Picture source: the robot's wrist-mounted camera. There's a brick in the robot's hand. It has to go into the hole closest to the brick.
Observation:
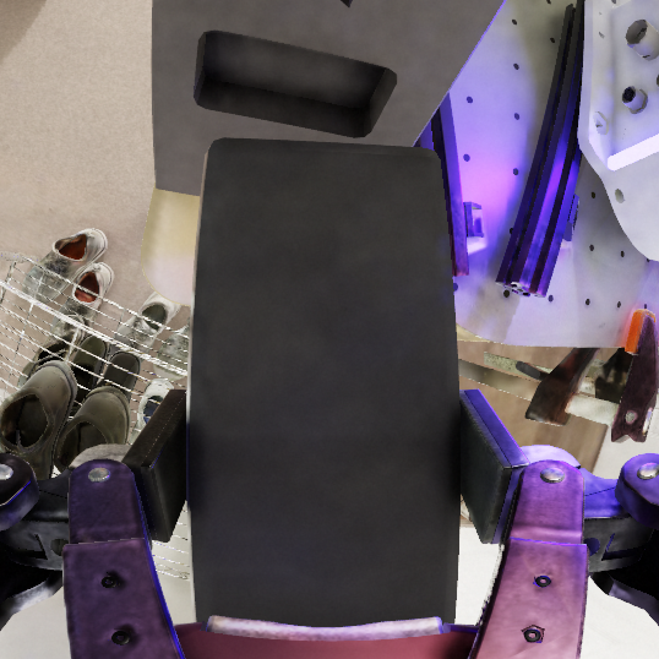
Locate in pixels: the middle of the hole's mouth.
[291, 88]
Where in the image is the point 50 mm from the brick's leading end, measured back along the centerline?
[322, 335]
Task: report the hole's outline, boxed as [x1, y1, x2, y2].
[192, 27, 403, 140]
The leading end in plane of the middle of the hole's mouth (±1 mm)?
No
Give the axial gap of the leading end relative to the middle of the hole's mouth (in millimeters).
32.6 mm
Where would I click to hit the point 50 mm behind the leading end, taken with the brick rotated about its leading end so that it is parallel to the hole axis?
[316, 327]
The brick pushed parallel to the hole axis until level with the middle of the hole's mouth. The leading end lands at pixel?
[323, 89]
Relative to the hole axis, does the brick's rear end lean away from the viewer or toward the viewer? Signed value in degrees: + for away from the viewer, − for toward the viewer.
12
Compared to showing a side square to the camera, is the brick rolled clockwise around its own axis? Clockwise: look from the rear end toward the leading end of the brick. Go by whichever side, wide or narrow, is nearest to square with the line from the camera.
Yes
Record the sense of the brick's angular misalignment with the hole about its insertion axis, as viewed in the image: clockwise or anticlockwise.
anticlockwise
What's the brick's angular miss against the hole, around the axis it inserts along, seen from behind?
9 degrees counterclockwise
